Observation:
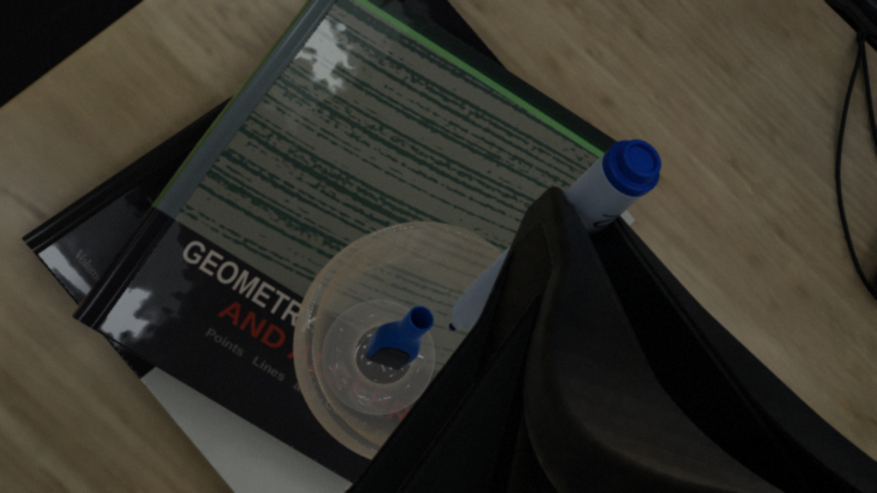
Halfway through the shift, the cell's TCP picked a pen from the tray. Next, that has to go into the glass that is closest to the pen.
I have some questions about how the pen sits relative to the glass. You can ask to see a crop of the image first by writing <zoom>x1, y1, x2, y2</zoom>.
<zoom>190, 73, 610, 493</zoom>
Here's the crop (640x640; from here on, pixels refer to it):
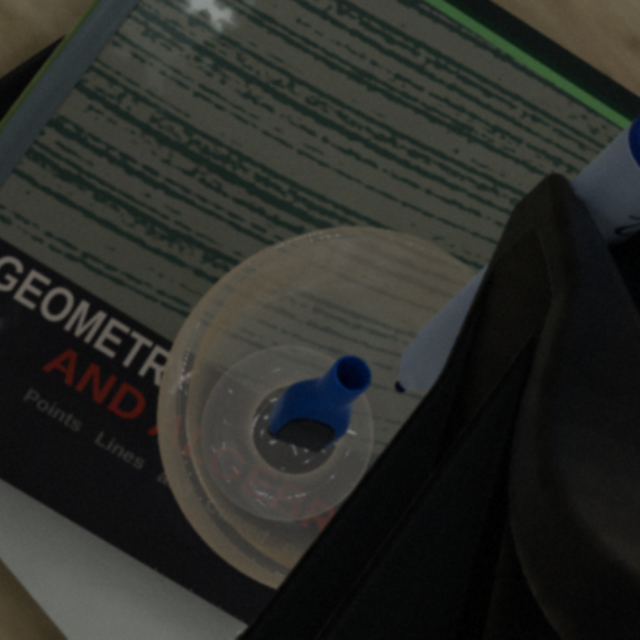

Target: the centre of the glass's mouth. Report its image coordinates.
[363, 404]

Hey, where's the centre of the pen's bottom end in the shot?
[399, 387]

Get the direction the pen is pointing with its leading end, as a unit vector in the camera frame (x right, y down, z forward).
[-0.31, 0.39, 0.86]

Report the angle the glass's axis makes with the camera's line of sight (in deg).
12°

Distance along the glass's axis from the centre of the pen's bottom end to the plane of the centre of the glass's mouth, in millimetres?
Can't tell exactly from nearly end-on: probably 14 to 38 mm. A side view would help.

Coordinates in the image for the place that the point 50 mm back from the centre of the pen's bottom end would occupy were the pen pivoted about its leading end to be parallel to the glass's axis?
[477, 357]

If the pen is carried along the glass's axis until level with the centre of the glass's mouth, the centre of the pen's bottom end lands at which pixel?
[367, 399]

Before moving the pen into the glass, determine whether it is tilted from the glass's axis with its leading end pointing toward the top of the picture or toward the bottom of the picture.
Down

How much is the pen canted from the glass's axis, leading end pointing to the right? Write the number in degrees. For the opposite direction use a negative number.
-7

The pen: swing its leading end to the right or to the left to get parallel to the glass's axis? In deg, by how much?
Right, 7°

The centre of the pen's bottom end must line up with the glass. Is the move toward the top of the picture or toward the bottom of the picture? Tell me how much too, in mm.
Down, 1.1 mm

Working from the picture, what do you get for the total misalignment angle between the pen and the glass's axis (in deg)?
14°
